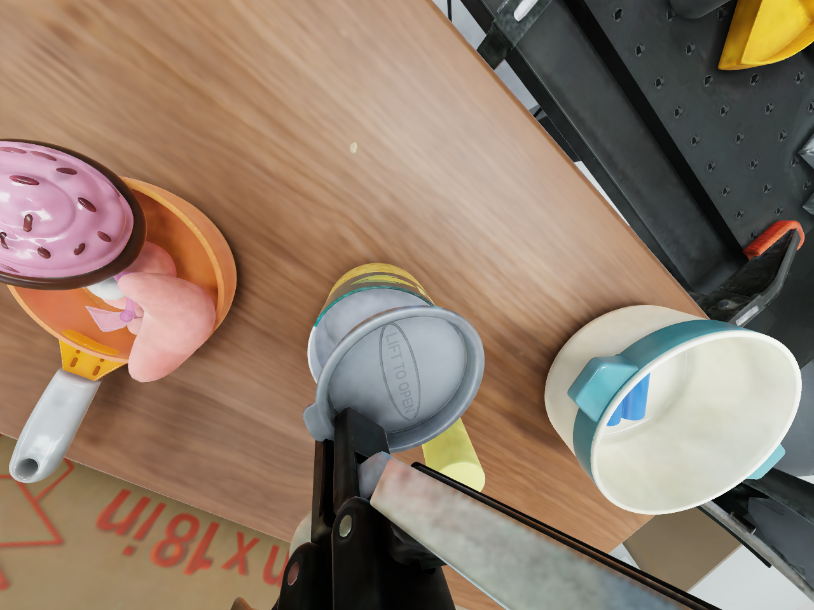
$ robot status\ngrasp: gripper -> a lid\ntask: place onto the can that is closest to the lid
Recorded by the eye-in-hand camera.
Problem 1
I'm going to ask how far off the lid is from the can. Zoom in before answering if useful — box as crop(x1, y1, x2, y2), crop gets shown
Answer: crop(250, 200, 610, 560)
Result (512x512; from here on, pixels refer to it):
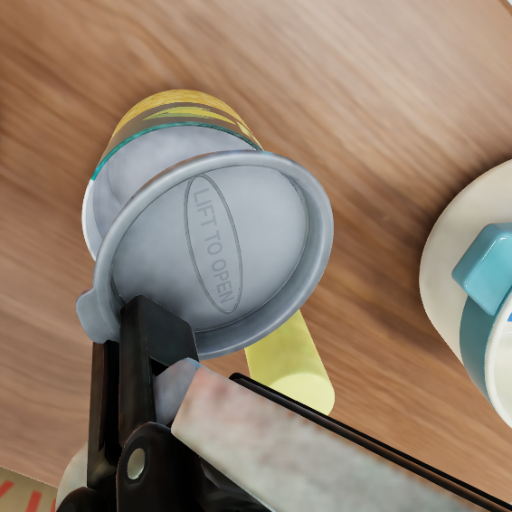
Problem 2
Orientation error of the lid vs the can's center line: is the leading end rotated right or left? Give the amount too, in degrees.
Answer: Left, 12 deg
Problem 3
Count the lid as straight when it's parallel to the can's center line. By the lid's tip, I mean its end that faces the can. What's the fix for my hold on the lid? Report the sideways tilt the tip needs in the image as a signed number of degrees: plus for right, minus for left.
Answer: 12°
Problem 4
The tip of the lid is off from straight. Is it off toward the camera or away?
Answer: toward
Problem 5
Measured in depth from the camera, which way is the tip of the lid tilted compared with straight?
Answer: Toward the camera
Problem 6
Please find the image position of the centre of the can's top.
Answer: (187, 220)
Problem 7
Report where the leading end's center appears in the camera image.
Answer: (214, 247)
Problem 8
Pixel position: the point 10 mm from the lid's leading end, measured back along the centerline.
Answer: (226, 269)
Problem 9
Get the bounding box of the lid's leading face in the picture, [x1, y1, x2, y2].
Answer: [104, 148, 309, 331]
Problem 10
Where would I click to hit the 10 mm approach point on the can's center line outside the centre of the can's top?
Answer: (188, 236)
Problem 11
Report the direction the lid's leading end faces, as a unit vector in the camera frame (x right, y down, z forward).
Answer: [-0.32, -0.38, 0.87]
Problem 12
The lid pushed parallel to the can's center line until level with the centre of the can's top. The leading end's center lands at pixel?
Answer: (209, 219)
